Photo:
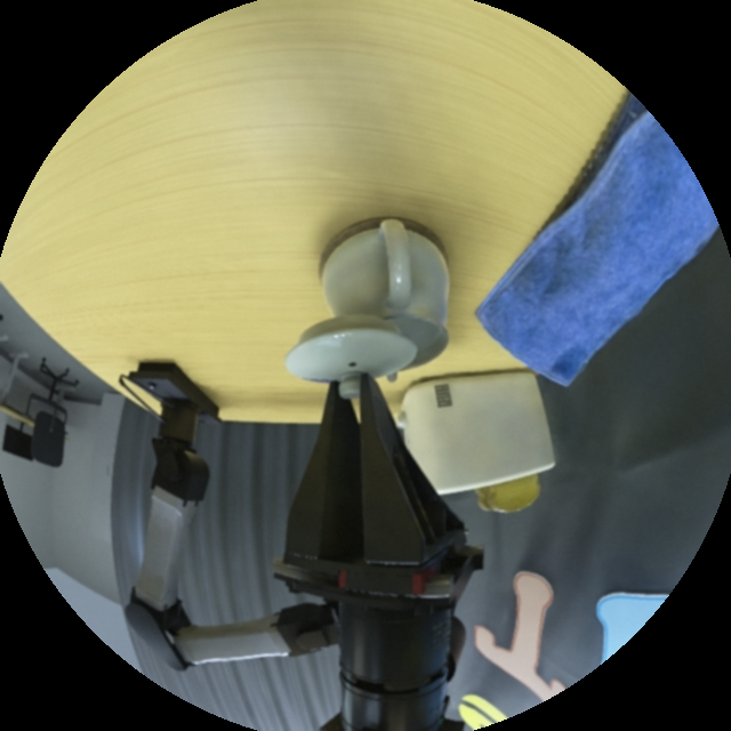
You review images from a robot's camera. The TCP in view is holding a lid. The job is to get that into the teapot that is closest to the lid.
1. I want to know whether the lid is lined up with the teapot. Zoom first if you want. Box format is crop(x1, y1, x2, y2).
crop(140, 130, 550, 540)
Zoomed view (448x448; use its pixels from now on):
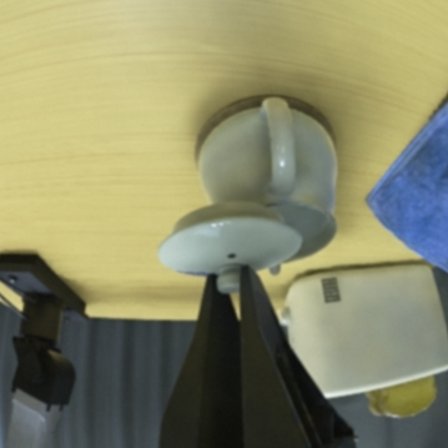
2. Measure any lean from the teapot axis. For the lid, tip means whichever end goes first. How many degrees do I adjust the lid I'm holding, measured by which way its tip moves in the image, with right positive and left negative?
2°
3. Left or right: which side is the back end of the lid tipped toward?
Right
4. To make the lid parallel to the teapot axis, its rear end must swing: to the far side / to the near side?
near side
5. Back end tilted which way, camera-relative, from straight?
Away from the camera.
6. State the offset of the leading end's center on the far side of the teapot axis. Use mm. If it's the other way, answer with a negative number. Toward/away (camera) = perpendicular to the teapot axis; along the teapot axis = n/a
-20.5
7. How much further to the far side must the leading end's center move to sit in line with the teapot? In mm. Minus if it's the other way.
20.5
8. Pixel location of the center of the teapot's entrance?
[279, 239]
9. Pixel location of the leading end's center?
[228, 230]
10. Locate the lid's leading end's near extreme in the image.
[219, 201]
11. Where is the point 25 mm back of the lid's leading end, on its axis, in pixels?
[233, 283]
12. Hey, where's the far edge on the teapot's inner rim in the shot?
[277, 262]
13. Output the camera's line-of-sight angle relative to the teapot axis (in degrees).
60°
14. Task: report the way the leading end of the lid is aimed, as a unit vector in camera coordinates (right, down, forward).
[-0.12, -0.93, 0.35]
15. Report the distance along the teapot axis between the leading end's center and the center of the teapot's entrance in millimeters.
4.5 mm
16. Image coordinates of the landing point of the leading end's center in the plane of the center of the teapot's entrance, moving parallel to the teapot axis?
[227, 222]
